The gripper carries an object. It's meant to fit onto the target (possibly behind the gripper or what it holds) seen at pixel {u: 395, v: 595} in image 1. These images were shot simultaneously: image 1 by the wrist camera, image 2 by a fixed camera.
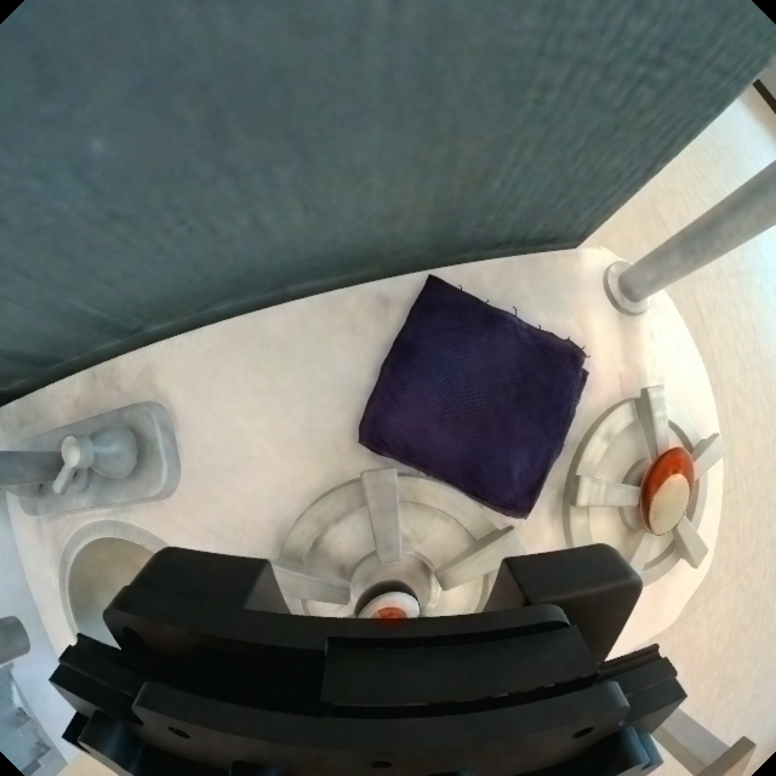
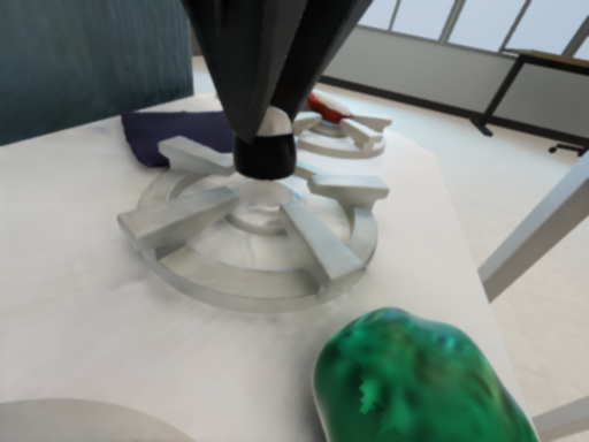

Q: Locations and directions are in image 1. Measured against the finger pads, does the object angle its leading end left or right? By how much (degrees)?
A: Left, 5°
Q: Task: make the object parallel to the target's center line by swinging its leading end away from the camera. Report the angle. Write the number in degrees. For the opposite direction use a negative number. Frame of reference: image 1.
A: -9
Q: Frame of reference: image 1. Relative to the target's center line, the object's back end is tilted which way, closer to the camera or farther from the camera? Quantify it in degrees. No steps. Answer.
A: Closer, 9°
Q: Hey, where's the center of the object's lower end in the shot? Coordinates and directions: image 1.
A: (384, 610)
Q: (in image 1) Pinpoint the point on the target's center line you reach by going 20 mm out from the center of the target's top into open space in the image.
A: (397, 612)
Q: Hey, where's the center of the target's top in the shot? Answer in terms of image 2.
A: (267, 193)
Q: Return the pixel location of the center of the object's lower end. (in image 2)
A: (263, 169)
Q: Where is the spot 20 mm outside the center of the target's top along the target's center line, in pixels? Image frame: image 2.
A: (271, 160)
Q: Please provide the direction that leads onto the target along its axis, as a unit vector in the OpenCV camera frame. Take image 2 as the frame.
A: [-0.16, 0.77, 0.61]
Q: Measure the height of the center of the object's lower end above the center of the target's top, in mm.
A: 17.0 mm
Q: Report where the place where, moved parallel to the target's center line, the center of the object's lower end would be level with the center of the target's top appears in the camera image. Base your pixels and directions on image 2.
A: (260, 197)
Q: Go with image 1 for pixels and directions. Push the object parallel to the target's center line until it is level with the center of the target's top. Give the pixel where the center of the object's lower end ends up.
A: (383, 596)
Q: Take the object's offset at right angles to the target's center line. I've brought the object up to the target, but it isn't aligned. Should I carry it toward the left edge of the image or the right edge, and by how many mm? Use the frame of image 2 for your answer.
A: The right edge, 3.3 mm
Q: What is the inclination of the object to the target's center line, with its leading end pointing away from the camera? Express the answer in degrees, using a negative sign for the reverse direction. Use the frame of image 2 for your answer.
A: -9
